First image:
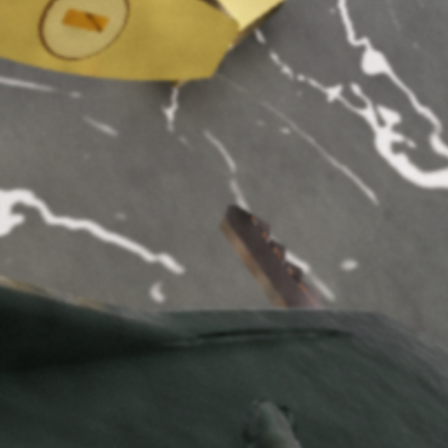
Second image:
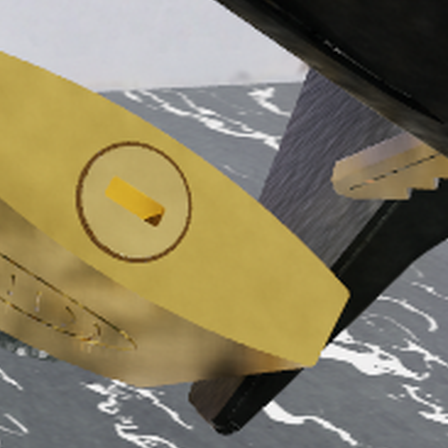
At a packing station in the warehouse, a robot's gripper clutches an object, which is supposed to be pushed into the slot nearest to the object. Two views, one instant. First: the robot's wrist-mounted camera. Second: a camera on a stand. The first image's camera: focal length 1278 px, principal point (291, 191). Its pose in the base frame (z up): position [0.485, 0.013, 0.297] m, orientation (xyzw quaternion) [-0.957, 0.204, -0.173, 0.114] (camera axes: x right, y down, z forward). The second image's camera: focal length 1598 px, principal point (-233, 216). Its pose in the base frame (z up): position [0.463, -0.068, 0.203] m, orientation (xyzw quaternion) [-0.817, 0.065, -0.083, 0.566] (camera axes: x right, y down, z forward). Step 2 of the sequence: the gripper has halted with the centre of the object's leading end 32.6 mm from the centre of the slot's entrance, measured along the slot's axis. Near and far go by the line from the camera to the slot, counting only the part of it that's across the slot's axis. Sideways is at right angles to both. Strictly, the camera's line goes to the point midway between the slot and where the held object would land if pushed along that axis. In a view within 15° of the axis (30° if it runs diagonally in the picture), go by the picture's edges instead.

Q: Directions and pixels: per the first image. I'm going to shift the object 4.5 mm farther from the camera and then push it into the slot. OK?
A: No. That move goes the wrong way. Swing the object's rear end 2° farther from the camera, pivoting on its leading end. Twist it 14° clockwise, as seen from its rear end. Move the object 4.5 mm closer to the camera. Then slide it straight in.
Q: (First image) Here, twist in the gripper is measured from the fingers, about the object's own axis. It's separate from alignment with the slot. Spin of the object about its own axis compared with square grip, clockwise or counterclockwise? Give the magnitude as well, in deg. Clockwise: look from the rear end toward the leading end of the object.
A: 15° counterclockwise
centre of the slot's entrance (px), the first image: (85, 20)
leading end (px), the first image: (228, 210)
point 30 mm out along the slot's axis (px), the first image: (202, 175)
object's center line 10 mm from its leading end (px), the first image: (271, 270)
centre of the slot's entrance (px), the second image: (135, 201)
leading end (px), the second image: (344, 185)
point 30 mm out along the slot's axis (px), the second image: (300, 139)
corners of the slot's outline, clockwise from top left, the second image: (113, 174), (167, 208), (156, 228), (102, 194)
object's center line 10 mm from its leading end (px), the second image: (418, 156)
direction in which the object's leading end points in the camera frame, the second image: [-0.17, 0.18, 0.97]
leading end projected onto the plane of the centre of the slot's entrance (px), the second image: (155, 243)
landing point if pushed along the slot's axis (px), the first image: (101, 42)
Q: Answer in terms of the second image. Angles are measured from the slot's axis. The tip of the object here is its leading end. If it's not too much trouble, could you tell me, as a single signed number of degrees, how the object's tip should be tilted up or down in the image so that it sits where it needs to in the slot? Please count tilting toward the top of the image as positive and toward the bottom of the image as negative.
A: +2°
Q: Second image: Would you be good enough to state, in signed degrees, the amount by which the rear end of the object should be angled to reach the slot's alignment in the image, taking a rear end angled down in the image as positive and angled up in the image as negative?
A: +2°
